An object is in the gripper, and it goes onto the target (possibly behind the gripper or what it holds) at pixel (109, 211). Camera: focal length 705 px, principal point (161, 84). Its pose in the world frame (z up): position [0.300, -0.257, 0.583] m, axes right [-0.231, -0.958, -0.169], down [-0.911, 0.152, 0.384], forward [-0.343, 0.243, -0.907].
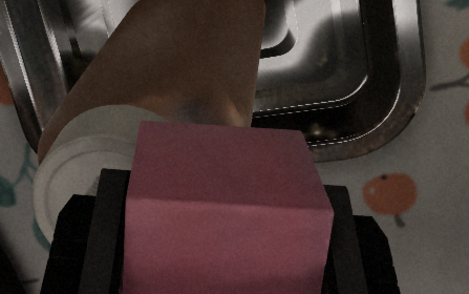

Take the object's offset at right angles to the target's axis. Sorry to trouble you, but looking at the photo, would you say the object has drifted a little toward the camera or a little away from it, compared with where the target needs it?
toward

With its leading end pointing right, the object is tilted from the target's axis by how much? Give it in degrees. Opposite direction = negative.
-6

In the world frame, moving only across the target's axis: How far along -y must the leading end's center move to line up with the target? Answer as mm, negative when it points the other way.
-28

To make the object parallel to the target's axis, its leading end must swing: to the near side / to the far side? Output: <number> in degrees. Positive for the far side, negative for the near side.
-6

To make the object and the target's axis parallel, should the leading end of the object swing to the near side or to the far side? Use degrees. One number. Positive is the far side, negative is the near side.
-6

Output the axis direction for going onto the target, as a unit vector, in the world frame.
[0.00, 0.00, -1.00]

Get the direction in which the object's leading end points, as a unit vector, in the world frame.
[-0.05, 0.15, -0.99]

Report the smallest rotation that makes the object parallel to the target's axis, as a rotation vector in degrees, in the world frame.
[-8, -3, 0]

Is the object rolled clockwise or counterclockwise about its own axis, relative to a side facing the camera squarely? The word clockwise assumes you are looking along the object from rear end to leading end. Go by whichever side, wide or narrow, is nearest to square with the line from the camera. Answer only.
clockwise

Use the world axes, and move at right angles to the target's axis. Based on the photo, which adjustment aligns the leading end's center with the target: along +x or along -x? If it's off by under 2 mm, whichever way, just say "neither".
-x
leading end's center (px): (215, 192)
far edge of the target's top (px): (91, 274)
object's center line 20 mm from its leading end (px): (219, 239)
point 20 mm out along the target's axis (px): (87, 261)
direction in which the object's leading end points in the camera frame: [0.04, -0.32, 0.95]
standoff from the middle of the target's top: 7 mm
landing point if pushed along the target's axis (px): (218, 177)
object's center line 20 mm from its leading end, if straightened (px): (205, 245)
